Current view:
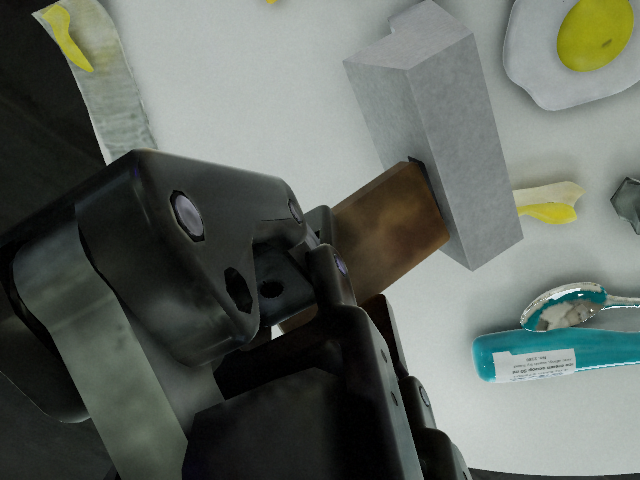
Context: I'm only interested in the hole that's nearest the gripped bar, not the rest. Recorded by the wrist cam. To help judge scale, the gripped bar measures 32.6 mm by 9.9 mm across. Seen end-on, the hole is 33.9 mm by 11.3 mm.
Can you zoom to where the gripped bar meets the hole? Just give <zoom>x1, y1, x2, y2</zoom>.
<zoom>290, 90, 470, 270</zoom>
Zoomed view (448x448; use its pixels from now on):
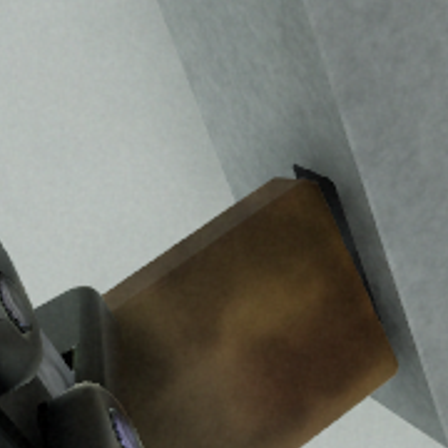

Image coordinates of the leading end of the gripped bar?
[342, 272]

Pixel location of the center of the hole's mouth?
[346, 270]

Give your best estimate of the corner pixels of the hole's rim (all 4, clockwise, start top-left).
[290, 162], [333, 180], [399, 375], [357, 348]

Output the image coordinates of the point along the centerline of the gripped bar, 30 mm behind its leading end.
[178, 391]

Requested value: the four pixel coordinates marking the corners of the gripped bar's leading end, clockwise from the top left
[277, 171], [318, 174], [406, 371], [364, 359]

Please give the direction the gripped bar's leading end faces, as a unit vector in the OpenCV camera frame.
[0.79, -0.56, 0.24]

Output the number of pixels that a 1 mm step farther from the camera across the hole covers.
2.5

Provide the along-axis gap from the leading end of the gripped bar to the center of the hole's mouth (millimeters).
2.3 mm

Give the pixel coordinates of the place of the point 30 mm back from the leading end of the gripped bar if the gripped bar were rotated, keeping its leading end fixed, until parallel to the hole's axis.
[165, 382]

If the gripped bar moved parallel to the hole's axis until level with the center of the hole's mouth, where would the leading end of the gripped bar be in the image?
[355, 264]

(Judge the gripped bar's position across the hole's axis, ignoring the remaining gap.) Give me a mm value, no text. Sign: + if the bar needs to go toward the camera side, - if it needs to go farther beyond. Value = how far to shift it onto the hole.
-4.5

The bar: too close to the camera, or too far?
Too close

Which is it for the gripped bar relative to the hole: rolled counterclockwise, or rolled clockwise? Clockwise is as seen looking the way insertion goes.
Counterclockwise

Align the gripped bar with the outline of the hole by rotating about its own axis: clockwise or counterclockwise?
Clockwise

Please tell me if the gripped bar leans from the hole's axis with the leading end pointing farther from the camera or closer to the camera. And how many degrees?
Farther, 6 degrees

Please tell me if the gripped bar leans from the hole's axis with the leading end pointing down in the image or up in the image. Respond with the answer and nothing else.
Up
